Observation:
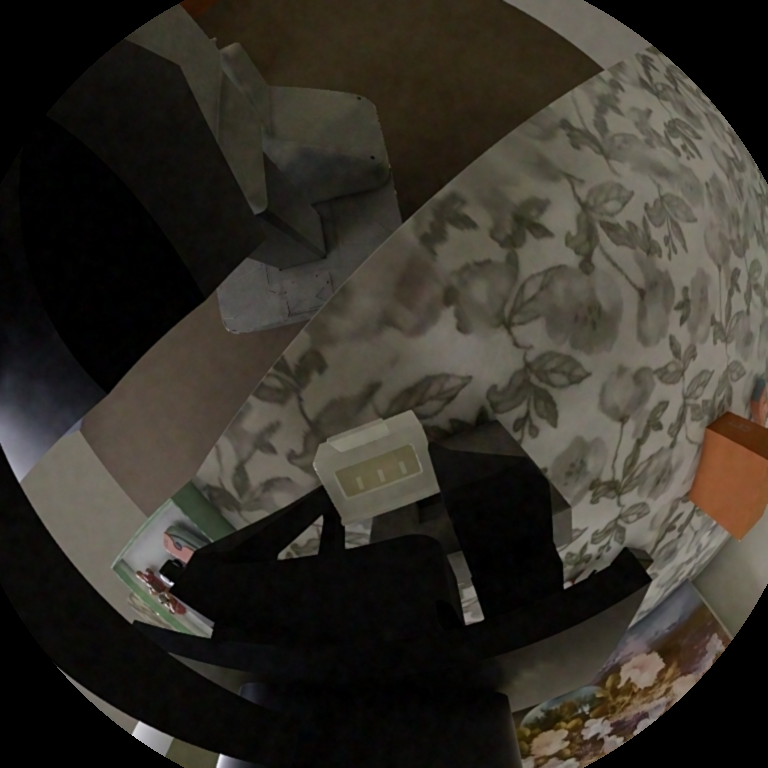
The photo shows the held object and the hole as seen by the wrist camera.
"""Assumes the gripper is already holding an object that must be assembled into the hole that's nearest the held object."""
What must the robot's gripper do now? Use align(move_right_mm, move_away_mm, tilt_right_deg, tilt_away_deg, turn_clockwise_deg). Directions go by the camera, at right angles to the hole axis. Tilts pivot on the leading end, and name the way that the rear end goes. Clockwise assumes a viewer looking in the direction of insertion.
align(32.5, -0.4, -1, 0, 8)
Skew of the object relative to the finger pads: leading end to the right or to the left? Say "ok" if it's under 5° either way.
ok
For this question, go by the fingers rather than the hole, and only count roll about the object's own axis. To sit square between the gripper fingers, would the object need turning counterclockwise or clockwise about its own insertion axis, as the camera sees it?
Clockwise
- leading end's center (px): [390, 496]
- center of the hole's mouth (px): [461, 491]
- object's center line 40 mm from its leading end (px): [358, 422]
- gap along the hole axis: 12.6 mm
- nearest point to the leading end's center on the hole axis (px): [455, 471]
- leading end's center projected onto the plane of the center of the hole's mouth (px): [399, 515]
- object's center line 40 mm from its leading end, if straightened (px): [357, 422]
